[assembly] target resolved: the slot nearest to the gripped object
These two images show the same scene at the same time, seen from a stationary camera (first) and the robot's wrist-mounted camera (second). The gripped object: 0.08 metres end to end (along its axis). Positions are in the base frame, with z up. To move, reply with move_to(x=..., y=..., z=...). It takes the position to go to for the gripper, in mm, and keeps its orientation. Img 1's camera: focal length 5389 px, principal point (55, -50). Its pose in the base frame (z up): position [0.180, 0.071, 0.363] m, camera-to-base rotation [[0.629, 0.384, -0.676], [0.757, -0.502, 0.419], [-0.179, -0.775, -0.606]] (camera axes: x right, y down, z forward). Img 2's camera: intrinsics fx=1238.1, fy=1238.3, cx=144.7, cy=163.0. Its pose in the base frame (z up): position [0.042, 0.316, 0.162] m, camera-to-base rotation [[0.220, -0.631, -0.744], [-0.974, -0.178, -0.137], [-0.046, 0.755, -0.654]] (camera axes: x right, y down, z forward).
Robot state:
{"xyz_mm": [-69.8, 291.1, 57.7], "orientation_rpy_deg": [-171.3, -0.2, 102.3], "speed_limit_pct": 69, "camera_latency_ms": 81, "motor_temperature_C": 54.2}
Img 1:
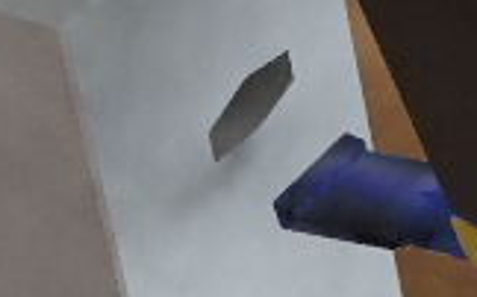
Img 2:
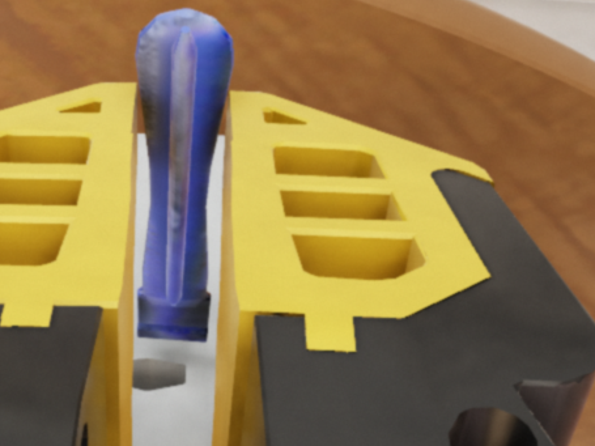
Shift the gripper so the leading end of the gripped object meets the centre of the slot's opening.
move_to(x=-79.5, y=292.9, z=60.3)

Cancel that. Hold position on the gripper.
move_to(x=-69.8, y=291.1, z=57.7)
